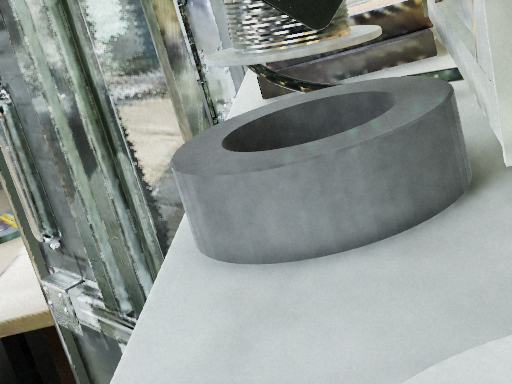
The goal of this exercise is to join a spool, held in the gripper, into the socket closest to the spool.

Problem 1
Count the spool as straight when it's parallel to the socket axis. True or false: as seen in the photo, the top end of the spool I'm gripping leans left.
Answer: False
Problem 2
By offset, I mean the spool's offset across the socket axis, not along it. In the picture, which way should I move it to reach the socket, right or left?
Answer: left
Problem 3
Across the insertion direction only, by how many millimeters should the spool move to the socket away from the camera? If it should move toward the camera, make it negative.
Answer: -5.6 mm
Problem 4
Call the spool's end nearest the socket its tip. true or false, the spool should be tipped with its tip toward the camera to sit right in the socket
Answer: false
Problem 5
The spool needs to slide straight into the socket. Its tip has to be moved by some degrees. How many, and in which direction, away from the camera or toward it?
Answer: 2.1 degrees, away from the camera.
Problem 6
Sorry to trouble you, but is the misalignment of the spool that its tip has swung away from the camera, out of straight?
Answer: No
